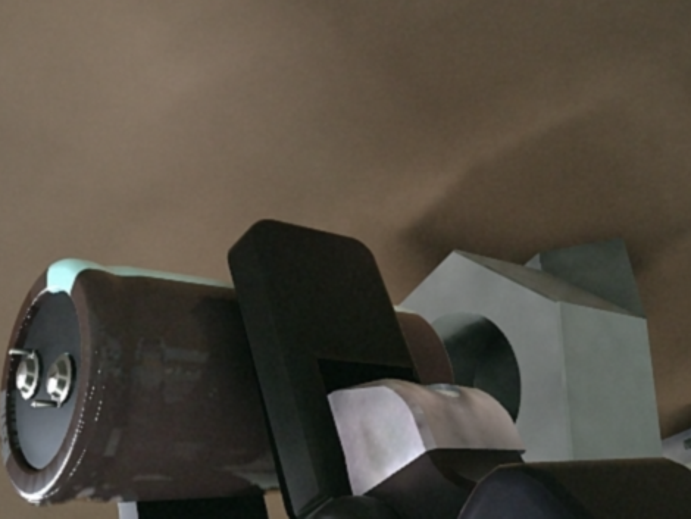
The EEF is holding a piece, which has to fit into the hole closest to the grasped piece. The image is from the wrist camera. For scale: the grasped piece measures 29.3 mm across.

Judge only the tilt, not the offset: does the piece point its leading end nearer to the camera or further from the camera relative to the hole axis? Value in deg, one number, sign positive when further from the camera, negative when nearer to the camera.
+1
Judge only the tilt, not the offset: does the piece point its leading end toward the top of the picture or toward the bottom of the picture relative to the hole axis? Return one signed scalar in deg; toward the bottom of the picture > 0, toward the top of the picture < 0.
-1
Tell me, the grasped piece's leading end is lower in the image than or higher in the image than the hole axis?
lower
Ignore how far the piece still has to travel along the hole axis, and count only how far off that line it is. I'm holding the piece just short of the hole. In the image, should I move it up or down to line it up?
up
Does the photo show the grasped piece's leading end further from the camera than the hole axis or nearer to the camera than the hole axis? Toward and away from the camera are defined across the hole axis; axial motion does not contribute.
nearer
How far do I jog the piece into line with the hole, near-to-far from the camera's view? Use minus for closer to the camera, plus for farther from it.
+13.3 mm
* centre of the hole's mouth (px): [459, 386]
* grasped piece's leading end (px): [391, 394]
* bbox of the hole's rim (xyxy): [405, 311, 520, 466]
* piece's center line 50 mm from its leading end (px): [118, 380]
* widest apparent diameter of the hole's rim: 155 px
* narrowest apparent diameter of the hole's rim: 115 px
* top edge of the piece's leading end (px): [394, 305]
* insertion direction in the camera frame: [0.77, 0.22, 0.59]
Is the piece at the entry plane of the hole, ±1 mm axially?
no
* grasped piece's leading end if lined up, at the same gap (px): [340, 375]
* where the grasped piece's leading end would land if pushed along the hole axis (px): [512, 403]
